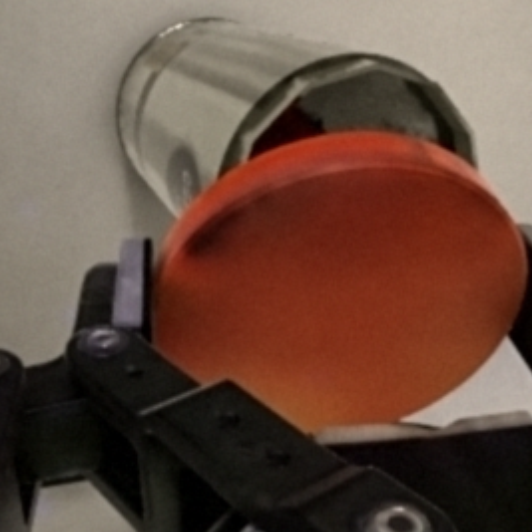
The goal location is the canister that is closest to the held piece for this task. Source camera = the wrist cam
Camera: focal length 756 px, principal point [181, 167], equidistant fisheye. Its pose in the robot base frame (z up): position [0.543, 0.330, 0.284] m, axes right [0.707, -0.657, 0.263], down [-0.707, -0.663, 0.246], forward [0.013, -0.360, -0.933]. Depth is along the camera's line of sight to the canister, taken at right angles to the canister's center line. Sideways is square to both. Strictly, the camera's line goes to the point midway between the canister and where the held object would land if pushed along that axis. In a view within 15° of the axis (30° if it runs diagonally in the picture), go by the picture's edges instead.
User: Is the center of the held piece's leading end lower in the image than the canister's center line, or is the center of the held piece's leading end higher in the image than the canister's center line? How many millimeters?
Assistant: Lower, 18.7 mm

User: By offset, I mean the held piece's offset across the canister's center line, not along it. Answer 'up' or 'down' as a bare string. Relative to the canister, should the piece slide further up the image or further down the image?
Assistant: up

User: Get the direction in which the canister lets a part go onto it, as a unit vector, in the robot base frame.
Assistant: [0.00, 0.00, -1.00]

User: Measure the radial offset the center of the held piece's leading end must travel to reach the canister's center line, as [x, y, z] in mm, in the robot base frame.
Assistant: [20.3, -7.5, 0.0]

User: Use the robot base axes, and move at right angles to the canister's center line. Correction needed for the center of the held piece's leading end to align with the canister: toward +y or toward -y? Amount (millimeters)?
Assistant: -y, 7.5 mm

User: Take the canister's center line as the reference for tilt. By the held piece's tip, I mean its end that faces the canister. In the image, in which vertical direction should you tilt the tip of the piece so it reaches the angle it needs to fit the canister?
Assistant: Down

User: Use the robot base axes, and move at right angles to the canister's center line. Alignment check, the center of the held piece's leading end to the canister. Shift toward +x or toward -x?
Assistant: +x

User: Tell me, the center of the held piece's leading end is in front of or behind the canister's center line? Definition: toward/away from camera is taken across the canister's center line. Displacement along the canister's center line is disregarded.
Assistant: In front

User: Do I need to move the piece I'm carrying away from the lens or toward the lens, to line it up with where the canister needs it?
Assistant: I need to move it away from the lens.

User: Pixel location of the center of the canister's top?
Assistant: [367, 207]

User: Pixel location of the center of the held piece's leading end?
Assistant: [336, 289]

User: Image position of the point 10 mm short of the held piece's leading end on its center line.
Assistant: [345, 324]

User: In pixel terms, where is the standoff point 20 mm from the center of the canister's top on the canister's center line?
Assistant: [410, 234]

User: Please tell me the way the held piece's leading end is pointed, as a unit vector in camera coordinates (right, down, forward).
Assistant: [-0.03, -0.56, 0.83]

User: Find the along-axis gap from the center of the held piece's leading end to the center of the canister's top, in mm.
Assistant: 24.5 mm

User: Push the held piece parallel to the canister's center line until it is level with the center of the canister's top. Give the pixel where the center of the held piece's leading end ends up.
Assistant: [290, 249]

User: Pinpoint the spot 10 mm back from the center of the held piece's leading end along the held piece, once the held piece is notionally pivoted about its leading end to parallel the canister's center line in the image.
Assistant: [358, 309]
